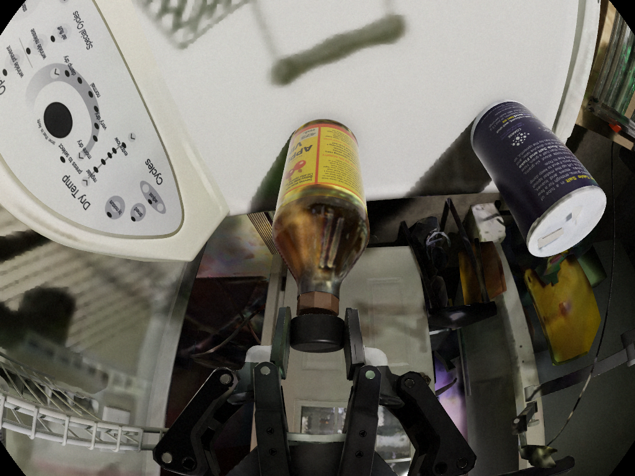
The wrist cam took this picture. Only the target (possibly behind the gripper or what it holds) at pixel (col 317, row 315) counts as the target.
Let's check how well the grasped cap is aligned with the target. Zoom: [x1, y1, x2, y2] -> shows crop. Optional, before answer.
[270, 280, 370, 380]
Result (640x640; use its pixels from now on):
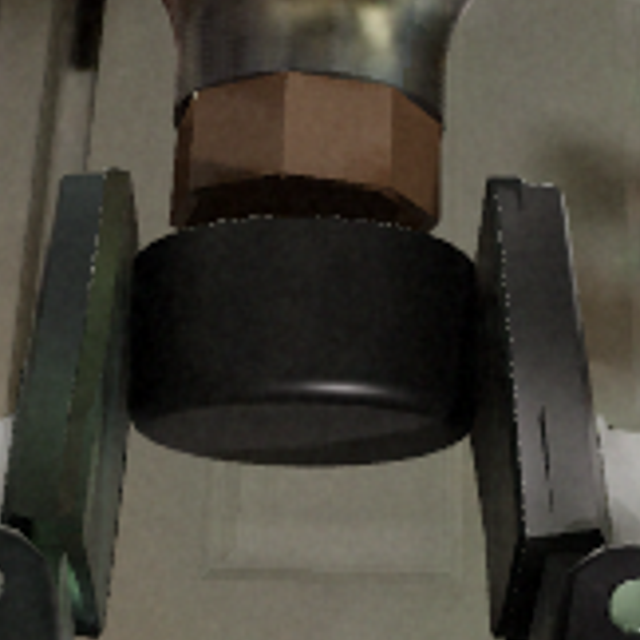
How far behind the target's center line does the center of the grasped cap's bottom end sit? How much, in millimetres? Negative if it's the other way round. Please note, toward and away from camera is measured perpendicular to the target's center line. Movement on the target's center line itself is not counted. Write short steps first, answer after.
Leading end at (304, 271), target at (303, 224)
Gap along the axis ≈ 5.6 mm
Pushed straight on, it lands at (306, 215)
Its miss has a component of 9.7 px toward the viewer
Scale that way ≈ 3.78 px/mm
Offset = 9.7 / 3.78 = 2.6 mm
Answer: -2.6
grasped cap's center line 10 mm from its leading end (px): (302, 378)
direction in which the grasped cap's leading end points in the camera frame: [0.02, -0.80, 0.60]
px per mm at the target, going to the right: 10.7
